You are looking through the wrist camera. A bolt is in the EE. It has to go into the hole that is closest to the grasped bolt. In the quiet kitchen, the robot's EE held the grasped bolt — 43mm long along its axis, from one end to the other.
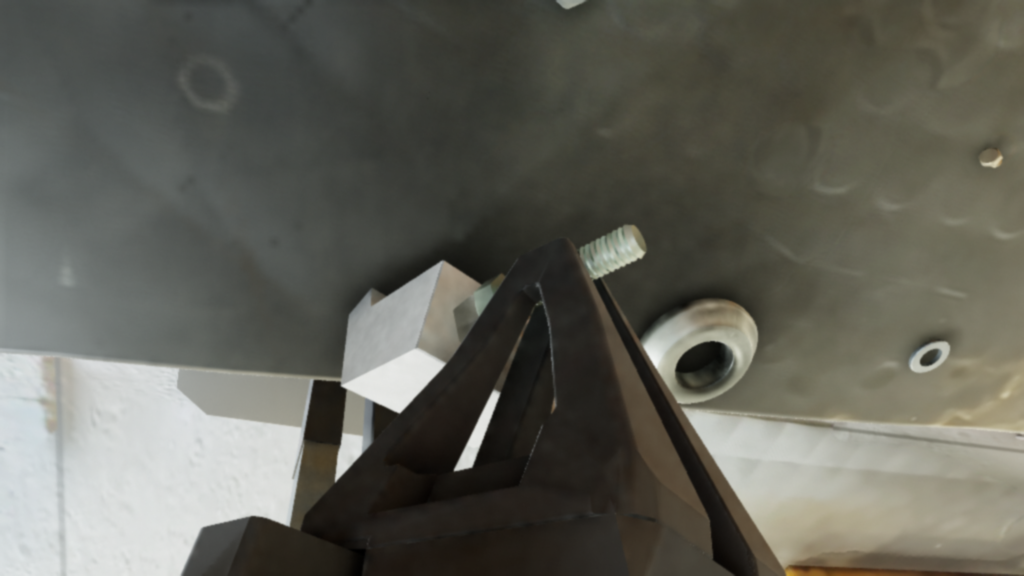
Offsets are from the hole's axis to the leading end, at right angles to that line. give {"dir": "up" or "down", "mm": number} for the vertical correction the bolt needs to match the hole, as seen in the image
{"dir": "down", "mm": 1.9}

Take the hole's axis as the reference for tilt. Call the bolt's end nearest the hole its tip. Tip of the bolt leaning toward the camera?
Yes
